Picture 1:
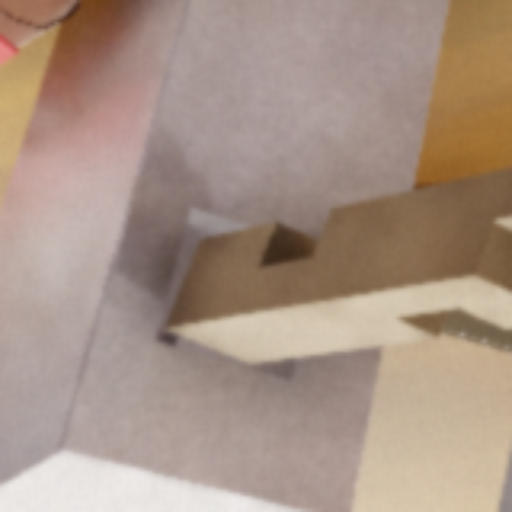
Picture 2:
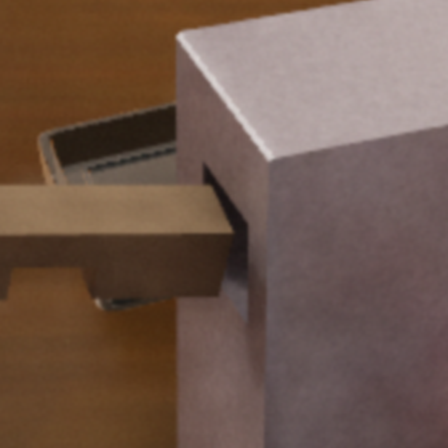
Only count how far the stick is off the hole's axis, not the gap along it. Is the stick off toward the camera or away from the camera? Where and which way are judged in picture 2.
toward the camera
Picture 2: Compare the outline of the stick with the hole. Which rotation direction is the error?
Clockwise
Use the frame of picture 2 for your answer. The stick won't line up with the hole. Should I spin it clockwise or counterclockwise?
Spin it 4.2° counterclockwise.
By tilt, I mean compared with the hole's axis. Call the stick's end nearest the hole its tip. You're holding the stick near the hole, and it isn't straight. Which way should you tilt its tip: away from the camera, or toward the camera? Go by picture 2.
toward
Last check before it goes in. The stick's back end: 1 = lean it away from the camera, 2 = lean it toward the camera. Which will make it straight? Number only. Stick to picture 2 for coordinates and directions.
1
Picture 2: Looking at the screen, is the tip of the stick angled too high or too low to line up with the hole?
Too low
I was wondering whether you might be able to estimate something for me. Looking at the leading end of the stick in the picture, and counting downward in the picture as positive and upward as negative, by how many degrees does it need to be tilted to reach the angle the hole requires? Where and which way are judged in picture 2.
-10.6°
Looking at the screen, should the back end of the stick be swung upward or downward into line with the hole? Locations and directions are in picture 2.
downward
